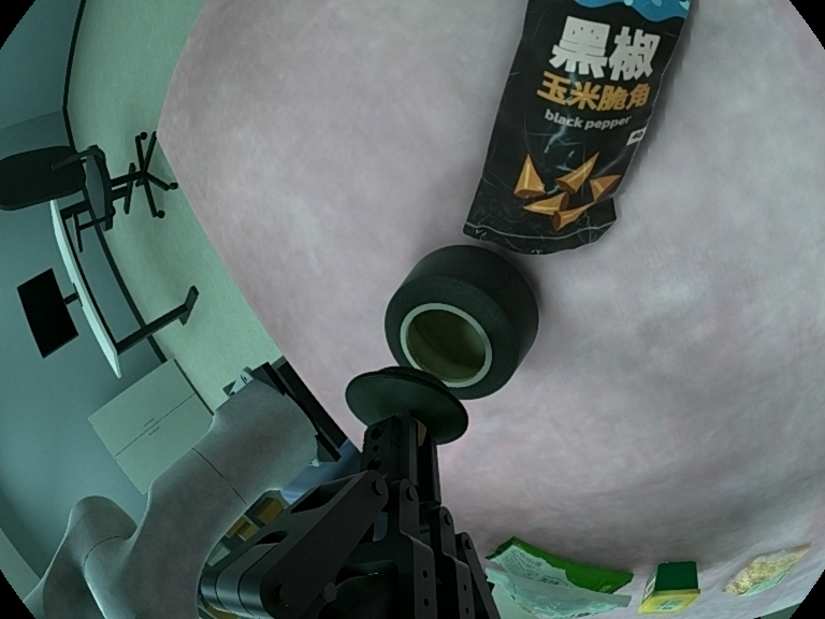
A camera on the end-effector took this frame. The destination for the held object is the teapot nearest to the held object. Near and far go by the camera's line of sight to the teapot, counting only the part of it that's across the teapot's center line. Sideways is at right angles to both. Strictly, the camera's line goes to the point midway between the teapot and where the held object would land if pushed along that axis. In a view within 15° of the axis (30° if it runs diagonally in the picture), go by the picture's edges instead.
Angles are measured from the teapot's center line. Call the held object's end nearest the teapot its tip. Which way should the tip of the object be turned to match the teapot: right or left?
Right
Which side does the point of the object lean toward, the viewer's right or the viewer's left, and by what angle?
The viewer's left, 15.4°
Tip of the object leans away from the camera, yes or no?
No
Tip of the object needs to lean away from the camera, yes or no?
Yes
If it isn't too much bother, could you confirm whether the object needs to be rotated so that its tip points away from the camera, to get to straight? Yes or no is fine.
Yes
